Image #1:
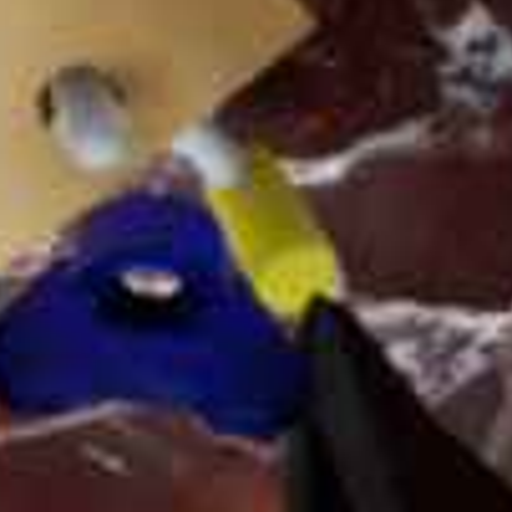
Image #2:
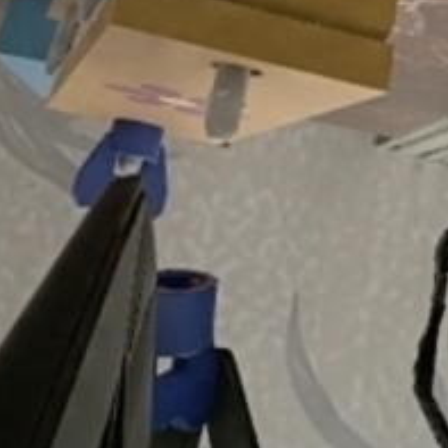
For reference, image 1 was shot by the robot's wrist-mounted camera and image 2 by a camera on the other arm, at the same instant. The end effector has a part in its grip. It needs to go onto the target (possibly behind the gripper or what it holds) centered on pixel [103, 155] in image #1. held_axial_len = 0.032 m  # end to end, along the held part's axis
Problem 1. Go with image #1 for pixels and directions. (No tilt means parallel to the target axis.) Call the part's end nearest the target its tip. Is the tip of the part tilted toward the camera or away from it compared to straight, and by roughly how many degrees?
Away from the camera, 6.4°
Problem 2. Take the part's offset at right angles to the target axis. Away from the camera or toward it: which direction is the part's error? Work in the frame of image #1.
Toward the camera.
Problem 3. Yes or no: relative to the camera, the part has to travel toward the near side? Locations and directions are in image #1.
No
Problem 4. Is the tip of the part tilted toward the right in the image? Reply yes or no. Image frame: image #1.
yes
